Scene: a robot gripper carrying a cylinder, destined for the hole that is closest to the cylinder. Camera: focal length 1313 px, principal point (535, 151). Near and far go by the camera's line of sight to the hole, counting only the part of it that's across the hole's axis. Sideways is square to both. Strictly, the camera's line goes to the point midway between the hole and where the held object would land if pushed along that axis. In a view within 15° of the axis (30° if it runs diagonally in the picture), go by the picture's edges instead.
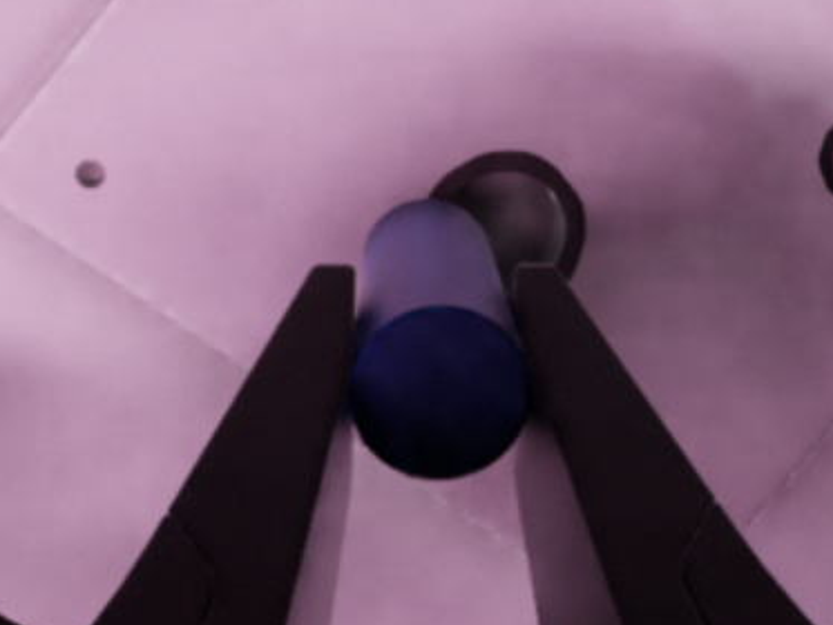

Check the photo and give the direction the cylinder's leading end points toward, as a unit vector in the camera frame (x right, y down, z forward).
[-0.10, -0.15, 0.98]
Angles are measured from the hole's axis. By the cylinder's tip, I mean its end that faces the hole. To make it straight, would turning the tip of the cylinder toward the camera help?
Yes
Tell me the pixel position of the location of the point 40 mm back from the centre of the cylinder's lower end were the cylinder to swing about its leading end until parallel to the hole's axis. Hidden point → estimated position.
(484, 392)
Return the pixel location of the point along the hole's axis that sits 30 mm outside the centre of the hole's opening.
(557, 320)
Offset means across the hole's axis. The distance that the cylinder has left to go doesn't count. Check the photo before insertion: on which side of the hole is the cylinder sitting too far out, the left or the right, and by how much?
The left, 9.8 mm
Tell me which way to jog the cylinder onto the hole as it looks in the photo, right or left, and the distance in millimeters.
Right, 9.8 millimeters
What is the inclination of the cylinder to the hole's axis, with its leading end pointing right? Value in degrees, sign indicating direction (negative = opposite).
4
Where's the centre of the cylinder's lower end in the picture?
(426, 261)
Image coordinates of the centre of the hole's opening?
(502, 236)
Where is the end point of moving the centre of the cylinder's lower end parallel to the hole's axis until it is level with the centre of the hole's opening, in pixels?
(425, 257)
